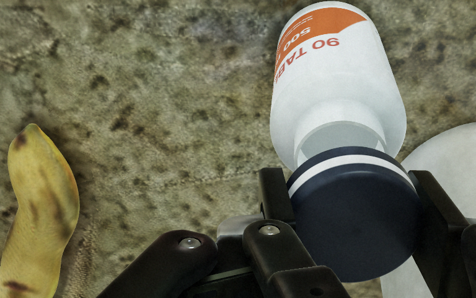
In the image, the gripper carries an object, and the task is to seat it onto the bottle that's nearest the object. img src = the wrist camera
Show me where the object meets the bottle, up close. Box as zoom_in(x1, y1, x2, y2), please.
zoom_in(260, 60, 460, 260)
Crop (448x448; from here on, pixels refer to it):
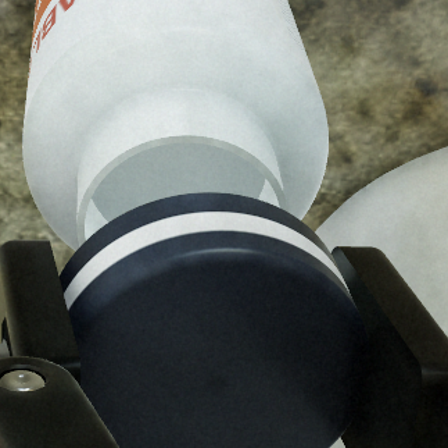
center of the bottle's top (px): (182, 227)
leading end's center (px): (193, 318)
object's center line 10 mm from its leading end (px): (206, 364)
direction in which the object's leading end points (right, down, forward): [0.00, -0.50, 0.87]
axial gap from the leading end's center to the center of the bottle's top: 23 mm
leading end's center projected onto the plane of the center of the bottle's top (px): (183, 227)

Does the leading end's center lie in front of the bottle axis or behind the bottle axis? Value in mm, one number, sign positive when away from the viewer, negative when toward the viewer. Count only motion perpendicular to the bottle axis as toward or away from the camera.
0

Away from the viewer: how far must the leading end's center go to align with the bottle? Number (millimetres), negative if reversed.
0

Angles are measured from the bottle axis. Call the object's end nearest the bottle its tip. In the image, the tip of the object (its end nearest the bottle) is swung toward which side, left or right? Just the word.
left

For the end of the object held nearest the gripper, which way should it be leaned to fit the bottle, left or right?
left
